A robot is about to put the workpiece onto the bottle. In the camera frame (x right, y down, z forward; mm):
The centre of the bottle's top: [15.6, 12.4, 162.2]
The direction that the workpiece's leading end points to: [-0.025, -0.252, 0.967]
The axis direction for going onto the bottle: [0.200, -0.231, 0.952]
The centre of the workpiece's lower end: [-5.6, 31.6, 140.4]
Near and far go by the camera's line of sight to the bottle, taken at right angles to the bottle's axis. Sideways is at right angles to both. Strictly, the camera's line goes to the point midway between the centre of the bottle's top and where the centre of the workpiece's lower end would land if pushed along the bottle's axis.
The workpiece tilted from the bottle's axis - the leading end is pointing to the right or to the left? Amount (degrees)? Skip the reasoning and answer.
left, 12.3 degrees
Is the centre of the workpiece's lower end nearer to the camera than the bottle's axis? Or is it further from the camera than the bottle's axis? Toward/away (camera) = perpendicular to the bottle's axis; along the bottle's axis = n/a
further
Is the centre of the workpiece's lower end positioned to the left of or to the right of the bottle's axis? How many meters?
left, 0.0094 m
